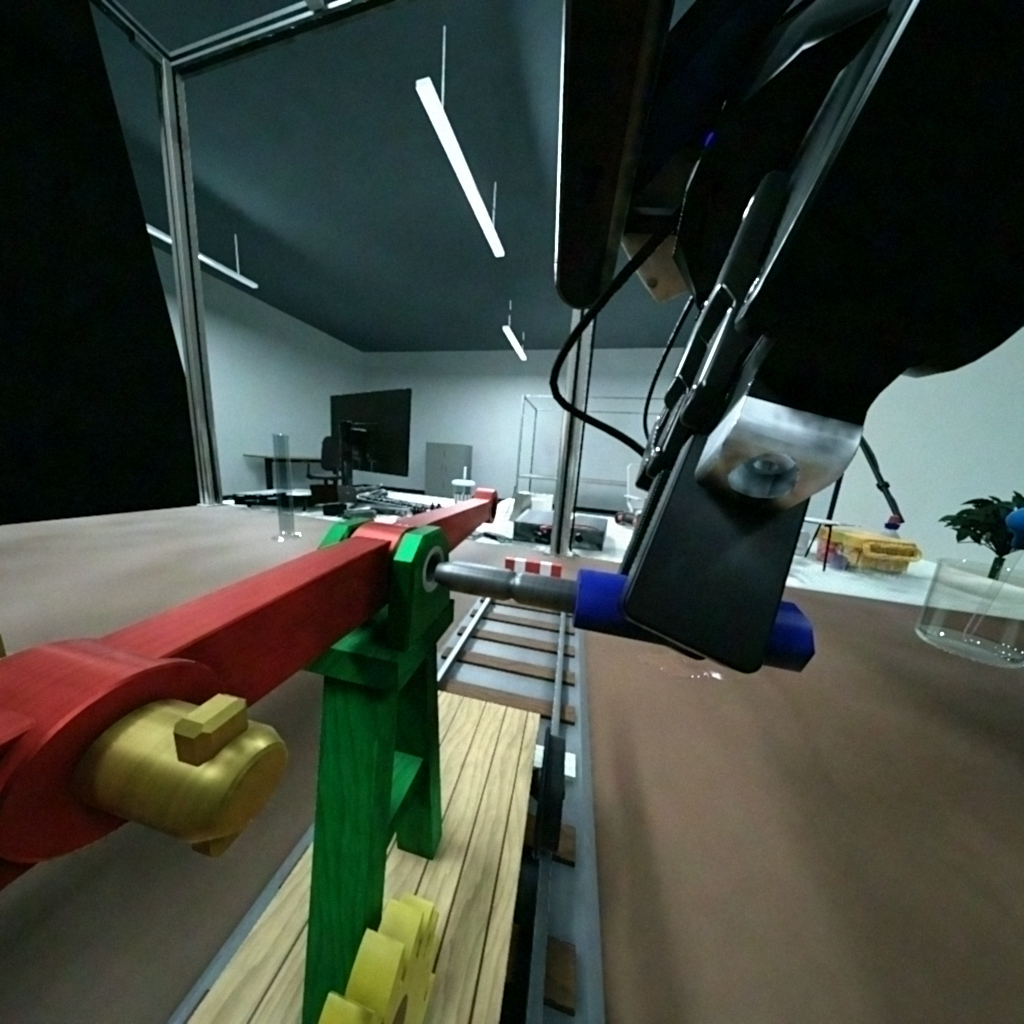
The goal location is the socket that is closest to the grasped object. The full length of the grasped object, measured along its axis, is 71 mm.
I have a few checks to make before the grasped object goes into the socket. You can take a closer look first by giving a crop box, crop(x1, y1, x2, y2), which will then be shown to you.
crop(300, 420, 570, 690)
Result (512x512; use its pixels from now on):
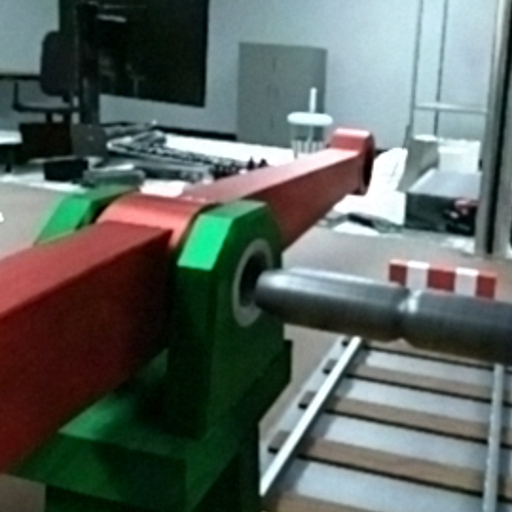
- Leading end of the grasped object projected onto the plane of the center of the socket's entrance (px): [224, 283]
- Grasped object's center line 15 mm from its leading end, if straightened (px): [381, 308]
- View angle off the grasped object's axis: 68 degrees
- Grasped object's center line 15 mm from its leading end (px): [381, 311]
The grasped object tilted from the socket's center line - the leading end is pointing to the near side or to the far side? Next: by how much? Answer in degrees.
1 degree to the near side
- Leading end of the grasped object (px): [262, 289]
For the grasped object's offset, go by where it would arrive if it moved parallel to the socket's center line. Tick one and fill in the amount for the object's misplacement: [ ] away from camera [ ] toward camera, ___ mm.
Toward camera, 8.3 mm
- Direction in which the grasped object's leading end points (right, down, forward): [-0.98, -0.13, 0.17]
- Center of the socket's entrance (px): [252, 281]
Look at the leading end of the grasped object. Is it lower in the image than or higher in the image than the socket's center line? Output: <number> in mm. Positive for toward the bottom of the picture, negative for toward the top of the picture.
0.8
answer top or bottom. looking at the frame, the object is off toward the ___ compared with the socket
bottom
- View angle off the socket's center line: 66 degrees
